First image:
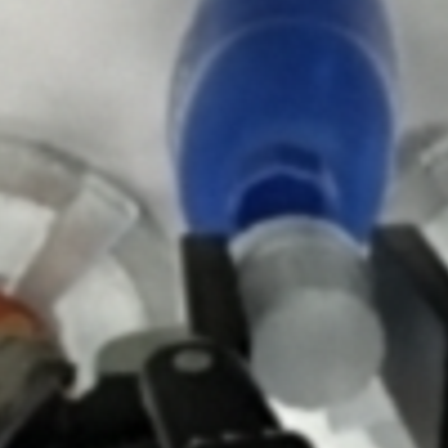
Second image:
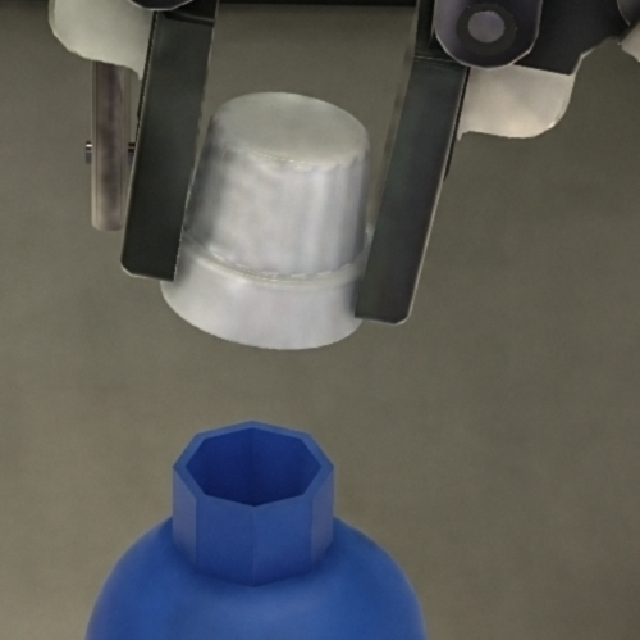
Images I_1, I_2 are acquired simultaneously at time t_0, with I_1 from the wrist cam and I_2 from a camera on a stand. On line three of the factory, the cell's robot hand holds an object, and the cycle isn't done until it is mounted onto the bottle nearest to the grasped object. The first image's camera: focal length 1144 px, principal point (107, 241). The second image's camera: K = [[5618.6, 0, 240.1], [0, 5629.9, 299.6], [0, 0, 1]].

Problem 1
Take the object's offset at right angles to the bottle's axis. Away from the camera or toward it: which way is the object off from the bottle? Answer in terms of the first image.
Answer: away
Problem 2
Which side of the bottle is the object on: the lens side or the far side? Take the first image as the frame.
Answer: the far side
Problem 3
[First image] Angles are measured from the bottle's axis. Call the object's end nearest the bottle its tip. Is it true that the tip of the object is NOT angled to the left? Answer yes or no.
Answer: no
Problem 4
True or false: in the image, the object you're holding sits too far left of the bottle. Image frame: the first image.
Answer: False
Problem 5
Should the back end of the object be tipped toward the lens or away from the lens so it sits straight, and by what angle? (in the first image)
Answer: Away from the lens, 5°
